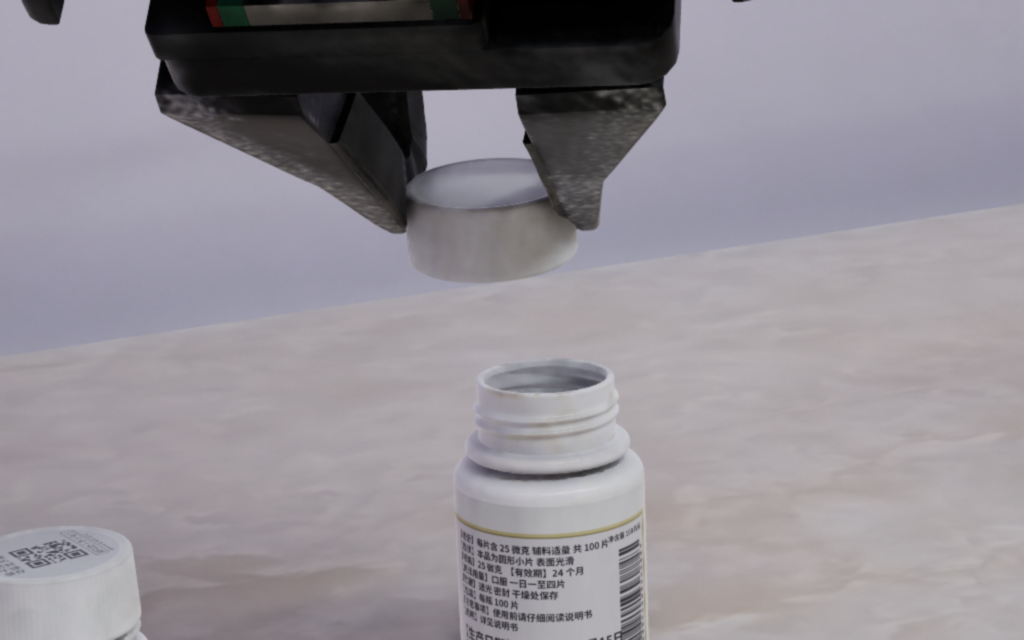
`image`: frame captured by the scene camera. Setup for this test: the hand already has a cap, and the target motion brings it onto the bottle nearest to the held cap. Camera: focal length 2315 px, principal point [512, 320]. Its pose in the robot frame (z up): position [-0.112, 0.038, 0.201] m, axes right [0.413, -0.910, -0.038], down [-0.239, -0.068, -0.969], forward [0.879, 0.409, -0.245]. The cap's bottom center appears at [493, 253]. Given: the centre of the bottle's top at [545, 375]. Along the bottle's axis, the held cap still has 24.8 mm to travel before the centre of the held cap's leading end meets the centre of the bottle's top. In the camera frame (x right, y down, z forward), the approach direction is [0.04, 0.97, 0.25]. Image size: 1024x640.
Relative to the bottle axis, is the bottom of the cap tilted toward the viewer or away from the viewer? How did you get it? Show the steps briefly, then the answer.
If it were straight, the cap would be seen about 77° from end-on
It's seen about 70° from end-on
Its rear end leans 77 - 70 = 7° toward the viewer, so its bottom points away from the viewer
Answer: away
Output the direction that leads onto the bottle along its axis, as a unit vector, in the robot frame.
[0.00, 0.00, -1.00]
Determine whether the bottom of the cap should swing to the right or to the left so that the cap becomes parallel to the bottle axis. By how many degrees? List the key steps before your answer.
Bottom at [493, 253]
10 mm back along its center line: [488, 197]
If it were straight, that would be at [490, 195]
The difference has a component of 1.8 px to the left
At about 5.96 px/mm, that's 1.8 / 5.96 = 0.3 mm
Its rear end leans asin(0.3 / 10) = 2° that way, so its bottom points to the right
Answer: left, 2°
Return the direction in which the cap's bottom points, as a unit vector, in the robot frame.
[0.12, 0.02, -0.99]
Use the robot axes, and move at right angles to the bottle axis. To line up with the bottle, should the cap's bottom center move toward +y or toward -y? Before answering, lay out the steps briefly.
Move to the right ≈ 8.2 mm, along [0.42, -0.91, 0.00]
Move away from the viewer ≈ 10.6 mm, along [0.91, 0.42, 0.00]
y: 8.2 × -0.91 + 10.6 × 0.42 = -3.0 mm
Answer: -y
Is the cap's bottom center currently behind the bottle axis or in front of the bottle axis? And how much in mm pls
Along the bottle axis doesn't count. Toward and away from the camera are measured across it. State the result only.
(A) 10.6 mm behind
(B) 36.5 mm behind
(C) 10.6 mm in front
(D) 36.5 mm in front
C
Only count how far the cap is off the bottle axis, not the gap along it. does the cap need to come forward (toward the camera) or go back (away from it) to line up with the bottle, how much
back, 10.6 mm
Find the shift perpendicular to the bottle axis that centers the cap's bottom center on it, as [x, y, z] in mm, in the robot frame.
[13.1, -3.0, 0.0]
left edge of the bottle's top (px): [475, 378]
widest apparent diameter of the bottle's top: 138 px
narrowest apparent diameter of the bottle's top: 37 px
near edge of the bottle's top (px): [546, 395]
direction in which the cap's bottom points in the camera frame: [0.07, 0.93, 0.36]
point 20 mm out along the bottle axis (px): [541, 265]
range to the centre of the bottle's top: 40.8 cm
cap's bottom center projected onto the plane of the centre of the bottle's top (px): [498, 394]
